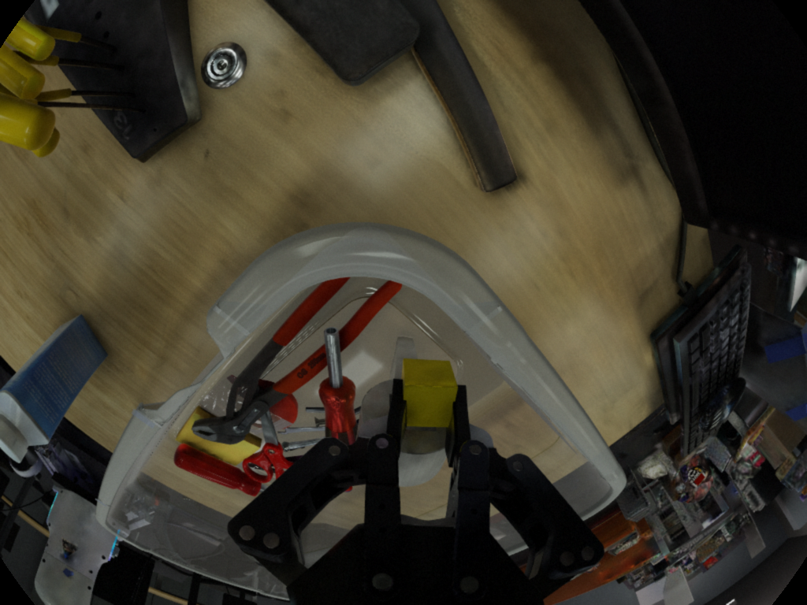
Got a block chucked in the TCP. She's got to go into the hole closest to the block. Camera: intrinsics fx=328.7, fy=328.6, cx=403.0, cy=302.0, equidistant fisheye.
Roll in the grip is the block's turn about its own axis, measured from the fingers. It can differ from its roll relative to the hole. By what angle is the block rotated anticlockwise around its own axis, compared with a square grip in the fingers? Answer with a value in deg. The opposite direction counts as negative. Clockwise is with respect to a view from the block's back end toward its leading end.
4.9

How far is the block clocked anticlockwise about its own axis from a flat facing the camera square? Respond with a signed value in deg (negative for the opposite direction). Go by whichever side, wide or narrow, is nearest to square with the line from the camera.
9.9

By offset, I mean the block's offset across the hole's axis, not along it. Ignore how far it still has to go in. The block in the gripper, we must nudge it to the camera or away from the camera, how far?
Away from the camera, 9 mm.

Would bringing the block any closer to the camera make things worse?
Yes

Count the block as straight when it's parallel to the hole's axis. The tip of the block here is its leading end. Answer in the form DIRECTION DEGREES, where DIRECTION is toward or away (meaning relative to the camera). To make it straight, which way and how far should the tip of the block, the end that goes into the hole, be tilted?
away 7.9

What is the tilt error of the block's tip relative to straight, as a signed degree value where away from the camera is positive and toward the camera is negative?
-7.9°

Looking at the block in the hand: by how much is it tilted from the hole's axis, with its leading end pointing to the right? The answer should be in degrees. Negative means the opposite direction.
7.8

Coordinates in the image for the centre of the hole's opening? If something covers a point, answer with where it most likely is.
(412, 412)

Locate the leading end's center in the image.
(423, 411)

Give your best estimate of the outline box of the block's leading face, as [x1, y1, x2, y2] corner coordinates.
[399, 396, 449, 427]

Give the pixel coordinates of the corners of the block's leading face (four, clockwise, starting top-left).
(399, 396), (443, 398), (449, 427), (400, 426)

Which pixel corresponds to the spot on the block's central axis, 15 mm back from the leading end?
(426, 388)

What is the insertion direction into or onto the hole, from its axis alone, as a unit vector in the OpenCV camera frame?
[-0.18, 0.86, 0.48]

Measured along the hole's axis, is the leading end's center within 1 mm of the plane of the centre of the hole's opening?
no

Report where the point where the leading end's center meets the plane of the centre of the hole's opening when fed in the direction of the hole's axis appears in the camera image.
(418, 426)

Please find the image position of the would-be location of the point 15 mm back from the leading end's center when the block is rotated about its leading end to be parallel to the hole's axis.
(430, 392)

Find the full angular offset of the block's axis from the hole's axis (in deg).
11.0
